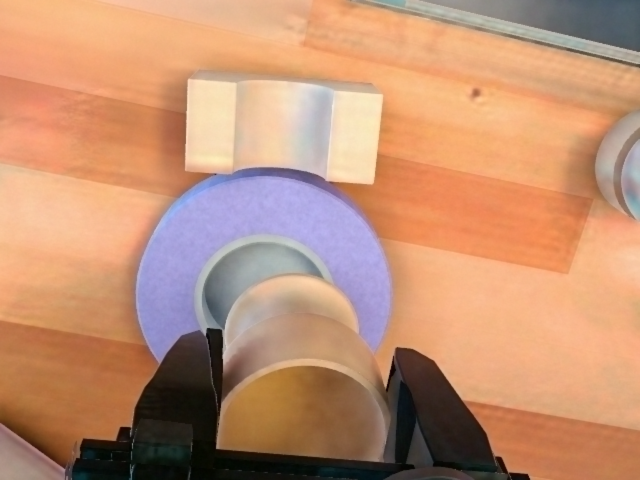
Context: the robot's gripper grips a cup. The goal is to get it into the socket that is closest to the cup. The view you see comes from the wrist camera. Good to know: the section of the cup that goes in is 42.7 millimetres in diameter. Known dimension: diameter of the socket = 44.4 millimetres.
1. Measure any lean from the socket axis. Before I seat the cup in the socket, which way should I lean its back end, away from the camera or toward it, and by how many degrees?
Toward the camera, by 3 degrees.
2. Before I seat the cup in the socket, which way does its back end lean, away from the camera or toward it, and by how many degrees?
Away from the camera, by 3 degrees.
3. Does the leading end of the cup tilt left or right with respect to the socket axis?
left
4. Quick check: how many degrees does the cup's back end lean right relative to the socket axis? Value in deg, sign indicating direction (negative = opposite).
+2
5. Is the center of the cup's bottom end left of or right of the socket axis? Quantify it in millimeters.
right, 8.9 mm
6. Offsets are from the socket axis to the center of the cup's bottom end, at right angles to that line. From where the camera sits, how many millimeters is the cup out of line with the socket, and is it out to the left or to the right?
8.9 mm, to the right
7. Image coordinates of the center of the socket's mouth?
(265, 301)
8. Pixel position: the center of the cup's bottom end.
(292, 333)
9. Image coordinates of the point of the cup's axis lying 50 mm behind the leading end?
(301, 425)
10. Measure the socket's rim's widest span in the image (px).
127 px
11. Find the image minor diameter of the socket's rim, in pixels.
116 px
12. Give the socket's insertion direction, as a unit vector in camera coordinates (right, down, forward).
[-0.05, -0.31, 0.95]
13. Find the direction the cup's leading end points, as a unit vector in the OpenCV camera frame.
[-0.08, -0.37, 0.93]
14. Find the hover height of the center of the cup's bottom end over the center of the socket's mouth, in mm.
26.4 mm
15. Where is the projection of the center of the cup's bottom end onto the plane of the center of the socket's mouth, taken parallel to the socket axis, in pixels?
(290, 301)
